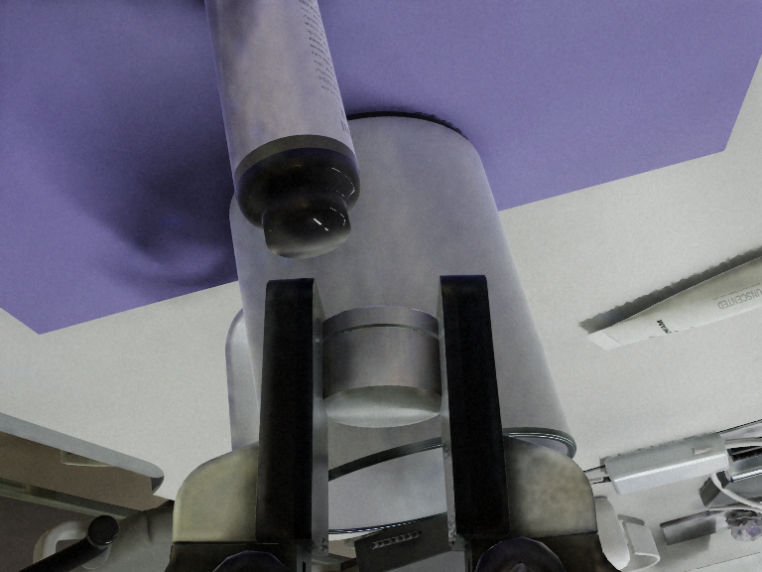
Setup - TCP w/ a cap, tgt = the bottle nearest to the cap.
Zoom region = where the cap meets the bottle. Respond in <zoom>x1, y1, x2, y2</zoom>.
<zoom>260, 100, 610, 450</zoom>
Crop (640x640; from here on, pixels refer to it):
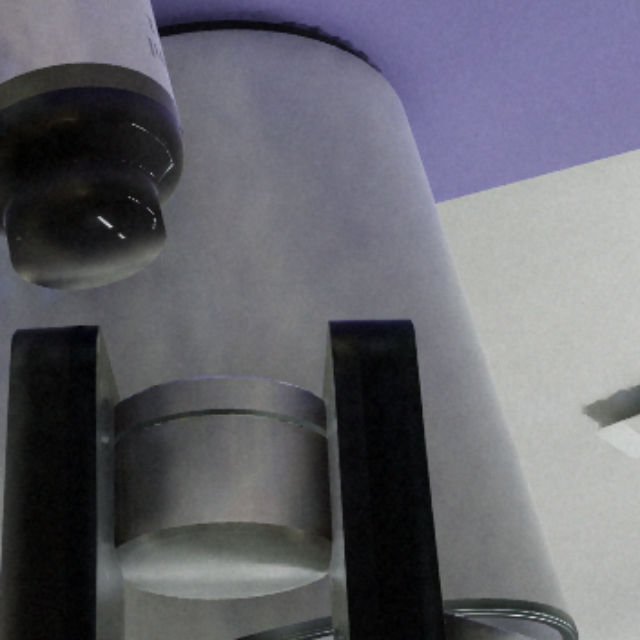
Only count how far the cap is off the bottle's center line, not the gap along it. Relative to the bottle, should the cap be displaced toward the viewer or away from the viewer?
Away from the viewer
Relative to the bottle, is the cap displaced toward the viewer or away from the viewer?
Toward the viewer
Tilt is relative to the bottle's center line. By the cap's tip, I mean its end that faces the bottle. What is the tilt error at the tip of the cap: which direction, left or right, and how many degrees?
Right, 10.2°
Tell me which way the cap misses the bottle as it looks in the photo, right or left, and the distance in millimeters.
Right, 8.7 millimeters
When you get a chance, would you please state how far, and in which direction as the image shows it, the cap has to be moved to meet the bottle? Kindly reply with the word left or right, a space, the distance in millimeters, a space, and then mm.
left 8.7 mm
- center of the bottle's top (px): (88, 248)
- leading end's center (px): (219, 424)
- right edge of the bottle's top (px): (166, 231)
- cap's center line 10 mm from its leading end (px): (222, 528)
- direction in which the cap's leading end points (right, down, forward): [-0.03, -0.89, 0.46]
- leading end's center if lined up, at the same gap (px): (131, 462)
